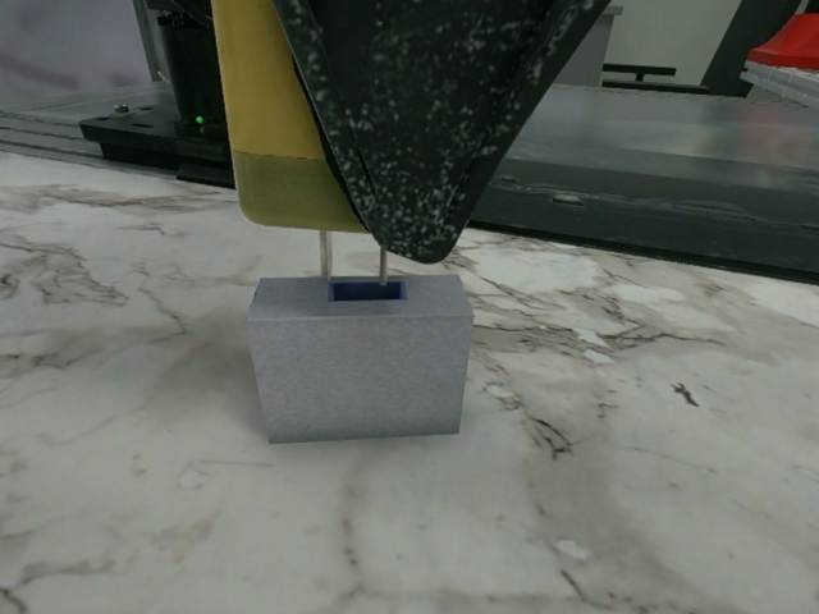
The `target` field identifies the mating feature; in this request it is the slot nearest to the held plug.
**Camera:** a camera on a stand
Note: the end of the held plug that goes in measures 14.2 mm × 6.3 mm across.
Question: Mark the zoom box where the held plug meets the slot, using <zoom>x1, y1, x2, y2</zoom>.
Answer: <zoom>260, 160, 440, 340</zoom>
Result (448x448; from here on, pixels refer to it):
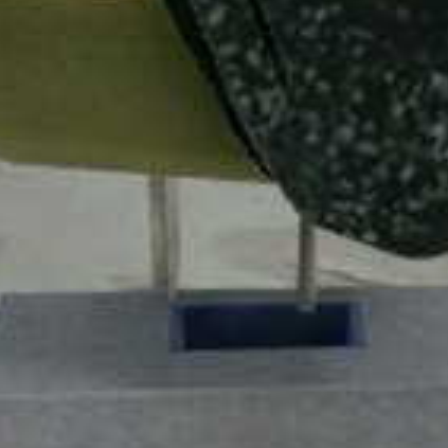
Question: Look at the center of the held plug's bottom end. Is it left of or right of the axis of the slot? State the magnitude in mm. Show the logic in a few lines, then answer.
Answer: Lower end at (237, 299), slot at (266, 326)
Gap along the axis ≈ 1.6 mm
Pushed straight in, it lands at (237, 313)
Its miss has a component of 28.8 px left
Scale that way ≈ 11.05 px/mm
Offset = 28.8 / 11.05 = 2.6 mm
=> 2.6 mm left
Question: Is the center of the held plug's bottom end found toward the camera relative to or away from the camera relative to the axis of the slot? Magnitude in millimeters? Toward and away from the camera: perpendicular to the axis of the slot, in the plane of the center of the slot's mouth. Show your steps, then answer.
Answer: Lower end at (237, 299), slot at (266, 326)
Gap along the axis ≈ 1.6 mm
Pushed straight in, it lands at (237, 313)
Its miss has a component of 13.1 px away from the camera
Scale that way ≈ 5.61 px/mm
Offset = 13.1 / 5.61 = 2.3 mm
=> 2.3 mm away
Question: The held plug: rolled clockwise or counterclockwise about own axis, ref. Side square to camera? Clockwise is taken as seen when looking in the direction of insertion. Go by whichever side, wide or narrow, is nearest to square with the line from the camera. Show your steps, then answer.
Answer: Across its lower end, its midline runs from (159, 293) to (314, 304)
Square to the camera, that would run from (157, 298) to (315, 299)
So it's rolled about 8° clockwise
=> clockwise
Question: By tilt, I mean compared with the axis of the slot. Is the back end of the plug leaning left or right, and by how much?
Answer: Right, 2°
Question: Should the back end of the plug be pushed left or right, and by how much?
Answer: Left, 2°
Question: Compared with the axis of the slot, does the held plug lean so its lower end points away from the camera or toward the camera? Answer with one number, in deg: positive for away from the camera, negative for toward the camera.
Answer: -1
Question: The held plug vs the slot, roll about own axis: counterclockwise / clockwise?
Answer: clockwise
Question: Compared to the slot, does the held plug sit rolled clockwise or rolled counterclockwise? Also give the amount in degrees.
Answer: 8 degrees clockwise
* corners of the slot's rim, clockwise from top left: (182, 307), (348, 303), (355, 346), (178, 350)
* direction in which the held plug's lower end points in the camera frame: [-0.07, 0.85, 0.53]
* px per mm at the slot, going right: 11.1
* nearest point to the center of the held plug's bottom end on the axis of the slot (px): (266, 311)
